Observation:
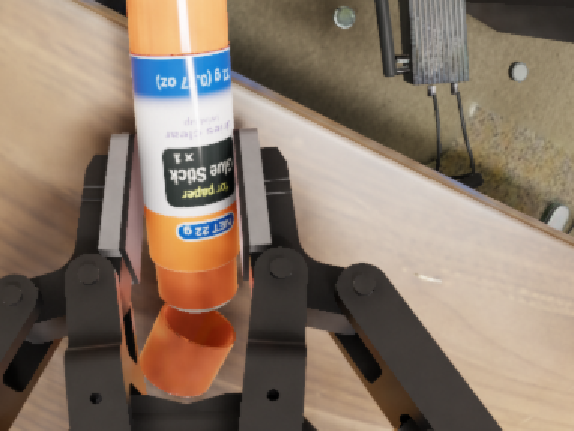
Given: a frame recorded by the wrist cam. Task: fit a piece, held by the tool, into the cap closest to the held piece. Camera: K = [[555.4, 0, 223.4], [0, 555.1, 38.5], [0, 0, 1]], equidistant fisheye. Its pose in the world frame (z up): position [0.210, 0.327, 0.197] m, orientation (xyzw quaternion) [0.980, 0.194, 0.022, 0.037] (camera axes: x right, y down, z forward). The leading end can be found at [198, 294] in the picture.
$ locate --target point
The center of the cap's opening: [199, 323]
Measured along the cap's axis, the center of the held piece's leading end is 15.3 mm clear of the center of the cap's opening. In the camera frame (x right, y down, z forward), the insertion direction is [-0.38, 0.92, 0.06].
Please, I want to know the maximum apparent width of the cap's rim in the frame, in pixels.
73
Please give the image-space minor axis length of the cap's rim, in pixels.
37
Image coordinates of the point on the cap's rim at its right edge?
[232, 338]
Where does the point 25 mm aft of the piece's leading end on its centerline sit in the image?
[192, 225]
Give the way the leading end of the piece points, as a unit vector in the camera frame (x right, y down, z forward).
[0.05, 0.99, 0.13]
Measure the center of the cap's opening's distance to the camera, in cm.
19.6 cm
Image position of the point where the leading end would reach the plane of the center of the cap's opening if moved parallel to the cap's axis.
[181, 329]
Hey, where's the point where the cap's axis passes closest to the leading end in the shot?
[216, 288]
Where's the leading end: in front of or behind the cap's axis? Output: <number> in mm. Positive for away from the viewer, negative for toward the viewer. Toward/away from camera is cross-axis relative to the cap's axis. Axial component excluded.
-8.5
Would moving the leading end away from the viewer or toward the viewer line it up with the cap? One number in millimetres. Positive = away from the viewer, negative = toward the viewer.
8.5
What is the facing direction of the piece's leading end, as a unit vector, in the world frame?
[0.43, -0.90, -0.05]
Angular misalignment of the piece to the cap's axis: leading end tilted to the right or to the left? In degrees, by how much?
24 deg right
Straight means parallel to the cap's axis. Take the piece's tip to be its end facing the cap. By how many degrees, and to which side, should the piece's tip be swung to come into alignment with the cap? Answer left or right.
24 degrees, left
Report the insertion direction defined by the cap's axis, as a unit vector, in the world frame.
[0.00, -1.00, 0.00]
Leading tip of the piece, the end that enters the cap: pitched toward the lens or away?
Away
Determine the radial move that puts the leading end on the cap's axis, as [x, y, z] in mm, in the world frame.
[6.0, 0.0, -7.4]
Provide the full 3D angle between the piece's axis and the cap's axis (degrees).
26
